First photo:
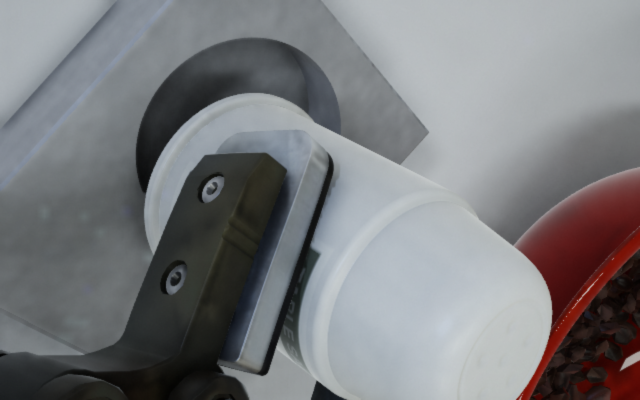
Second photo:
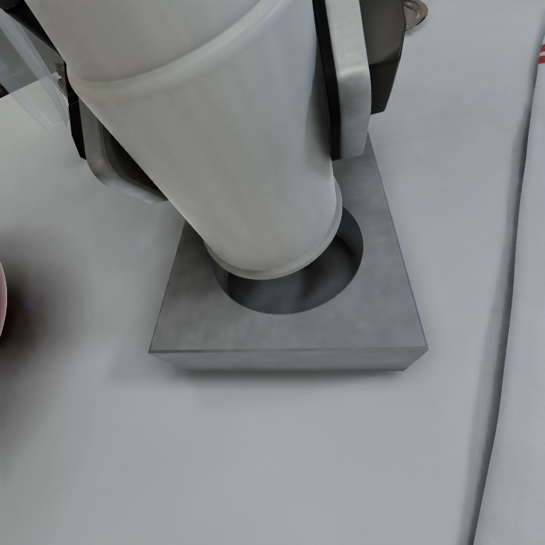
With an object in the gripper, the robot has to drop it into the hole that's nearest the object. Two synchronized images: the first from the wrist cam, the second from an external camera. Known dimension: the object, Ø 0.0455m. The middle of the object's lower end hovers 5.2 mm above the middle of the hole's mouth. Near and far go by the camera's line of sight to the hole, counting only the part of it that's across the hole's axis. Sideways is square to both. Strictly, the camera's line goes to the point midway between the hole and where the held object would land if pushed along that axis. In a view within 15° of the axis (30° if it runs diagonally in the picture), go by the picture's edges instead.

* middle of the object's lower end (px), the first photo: (240, 195)
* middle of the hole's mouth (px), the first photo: (245, 147)
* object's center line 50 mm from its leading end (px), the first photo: (400, 296)
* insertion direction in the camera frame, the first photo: [-0.46, -0.41, 0.78]
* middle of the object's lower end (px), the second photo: (269, 214)
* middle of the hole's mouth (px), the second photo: (284, 243)
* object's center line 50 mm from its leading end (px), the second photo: (177, 24)
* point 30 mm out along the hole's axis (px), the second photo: (265, 161)
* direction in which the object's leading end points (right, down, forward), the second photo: [0.27, 0.38, 0.89]
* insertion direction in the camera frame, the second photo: [0.17, 0.52, 0.83]
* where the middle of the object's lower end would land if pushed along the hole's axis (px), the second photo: (272, 225)
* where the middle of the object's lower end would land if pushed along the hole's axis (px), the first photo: (232, 185)

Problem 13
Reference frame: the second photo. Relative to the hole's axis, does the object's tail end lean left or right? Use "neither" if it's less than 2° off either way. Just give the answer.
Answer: left

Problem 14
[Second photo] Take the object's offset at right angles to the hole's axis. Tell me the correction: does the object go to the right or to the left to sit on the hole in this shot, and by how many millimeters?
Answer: To the right, 2 millimeters

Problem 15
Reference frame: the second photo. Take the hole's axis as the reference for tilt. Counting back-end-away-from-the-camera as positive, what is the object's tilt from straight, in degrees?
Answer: -7 degrees

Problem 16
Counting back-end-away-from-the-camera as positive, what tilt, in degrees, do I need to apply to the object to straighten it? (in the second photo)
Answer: 7 degrees

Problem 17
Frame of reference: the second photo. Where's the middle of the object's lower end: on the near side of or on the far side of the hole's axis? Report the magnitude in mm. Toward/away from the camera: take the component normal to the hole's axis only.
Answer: far side, 9 mm

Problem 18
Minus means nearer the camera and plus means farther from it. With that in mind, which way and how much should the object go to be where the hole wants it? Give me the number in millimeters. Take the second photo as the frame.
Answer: -9 mm
